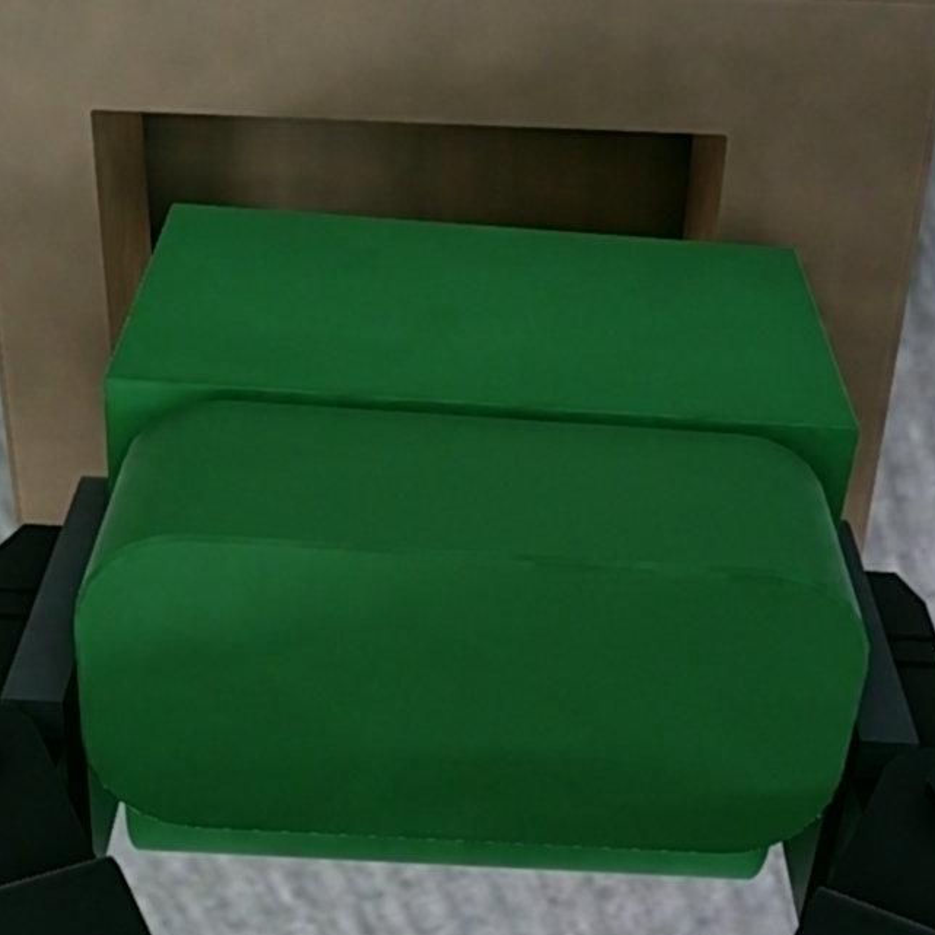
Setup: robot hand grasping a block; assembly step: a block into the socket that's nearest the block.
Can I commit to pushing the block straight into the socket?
No. Turn the block 2° anticlockwise, as seen from its back end. Shift the block 7.1 mm to the left and 3.7 mm nearer to the camera. Then push it straight in.

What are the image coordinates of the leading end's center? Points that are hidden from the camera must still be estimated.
(466, 491)

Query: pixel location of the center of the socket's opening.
(408, 402)

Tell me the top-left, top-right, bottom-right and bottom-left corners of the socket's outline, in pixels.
(89, 109), (727, 134), (671, 645), (135, 630)

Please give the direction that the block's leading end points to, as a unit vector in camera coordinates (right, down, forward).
[-0.02, -0.54, 0.84]

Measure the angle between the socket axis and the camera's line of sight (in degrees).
28

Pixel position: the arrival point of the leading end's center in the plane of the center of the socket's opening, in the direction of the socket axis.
(468, 434)

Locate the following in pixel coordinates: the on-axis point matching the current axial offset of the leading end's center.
(403, 458)
